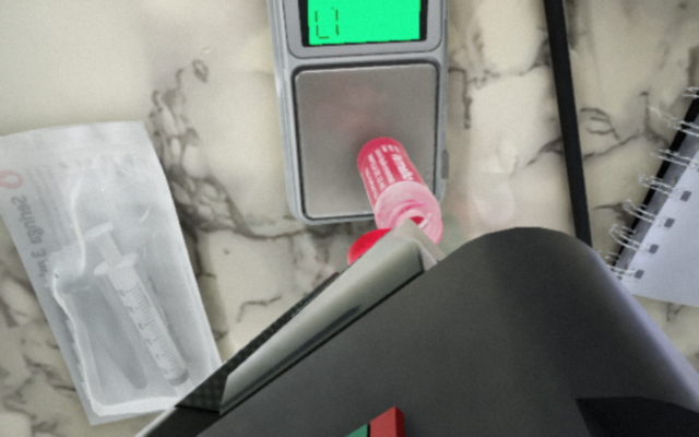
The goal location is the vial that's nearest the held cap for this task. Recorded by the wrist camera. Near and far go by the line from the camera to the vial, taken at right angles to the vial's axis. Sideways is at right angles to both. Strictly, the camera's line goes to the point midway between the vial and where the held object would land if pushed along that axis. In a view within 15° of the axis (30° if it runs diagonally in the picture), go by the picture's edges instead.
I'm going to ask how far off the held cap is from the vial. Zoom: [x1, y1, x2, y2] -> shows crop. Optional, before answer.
[220, 110, 500, 390]
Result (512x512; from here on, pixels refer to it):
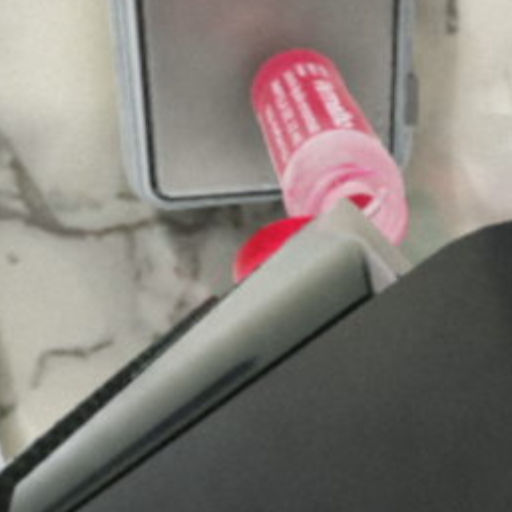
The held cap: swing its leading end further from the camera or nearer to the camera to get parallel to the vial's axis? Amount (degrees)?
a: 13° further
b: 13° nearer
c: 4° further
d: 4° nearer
a
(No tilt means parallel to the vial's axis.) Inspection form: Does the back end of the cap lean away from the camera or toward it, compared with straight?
The back end leans 13° away from the camera.
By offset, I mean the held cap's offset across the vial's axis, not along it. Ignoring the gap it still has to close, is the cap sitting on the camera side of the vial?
Yes
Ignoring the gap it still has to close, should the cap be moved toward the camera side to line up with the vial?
No
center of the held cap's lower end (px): [295, 263]
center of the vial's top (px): [358, 224]
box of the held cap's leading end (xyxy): [233, 214, 356, 308]
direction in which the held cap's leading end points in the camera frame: [-0.15, -0.62, 0.77]
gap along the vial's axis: 19 mm
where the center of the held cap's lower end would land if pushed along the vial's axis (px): [275, 198]
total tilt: 14°
